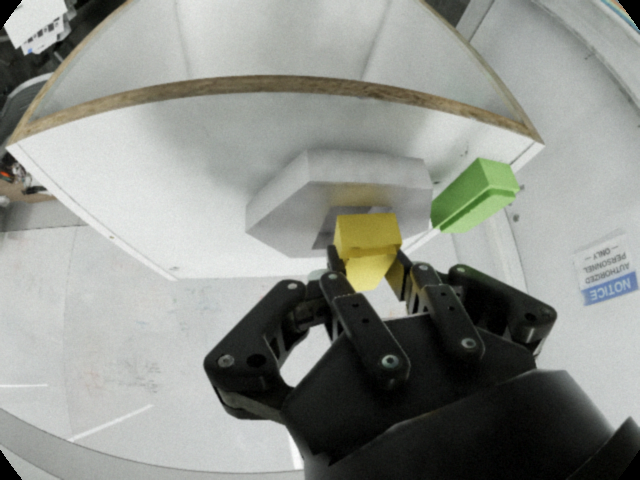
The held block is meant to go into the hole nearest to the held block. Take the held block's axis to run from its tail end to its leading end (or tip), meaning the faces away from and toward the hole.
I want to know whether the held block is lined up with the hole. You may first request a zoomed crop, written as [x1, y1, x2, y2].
[270, 140, 480, 350]
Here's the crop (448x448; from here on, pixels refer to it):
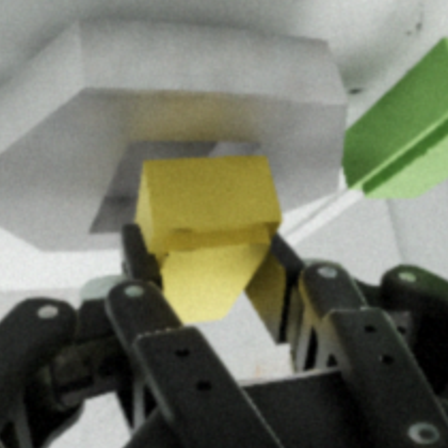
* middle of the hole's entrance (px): [162, 195]
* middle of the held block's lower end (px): [187, 217]
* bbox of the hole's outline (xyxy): [87, 140, 263, 234]
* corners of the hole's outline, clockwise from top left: [129, 140], [263, 142], [184, 230], [87, 234]
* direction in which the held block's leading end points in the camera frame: [-0.09, -0.88, 0.48]
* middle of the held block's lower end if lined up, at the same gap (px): [166, 220]
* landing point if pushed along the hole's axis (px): [183, 191]
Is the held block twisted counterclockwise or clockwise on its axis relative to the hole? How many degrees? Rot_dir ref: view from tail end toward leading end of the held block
8° counterclockwise
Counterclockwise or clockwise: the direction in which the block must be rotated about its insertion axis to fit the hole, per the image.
clockwise
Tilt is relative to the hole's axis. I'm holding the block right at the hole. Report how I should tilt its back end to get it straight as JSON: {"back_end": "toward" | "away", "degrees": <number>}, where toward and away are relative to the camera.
{"back_end": "away", "degrees": 8}
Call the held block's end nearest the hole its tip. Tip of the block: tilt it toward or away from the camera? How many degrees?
Toward, 8°
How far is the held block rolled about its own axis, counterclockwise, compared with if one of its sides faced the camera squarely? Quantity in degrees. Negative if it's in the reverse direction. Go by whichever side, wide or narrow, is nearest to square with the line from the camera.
-13
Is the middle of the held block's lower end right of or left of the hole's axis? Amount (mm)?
6.4 mm right
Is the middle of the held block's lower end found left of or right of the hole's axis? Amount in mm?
6.4 mm right
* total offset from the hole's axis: 6.4 mm
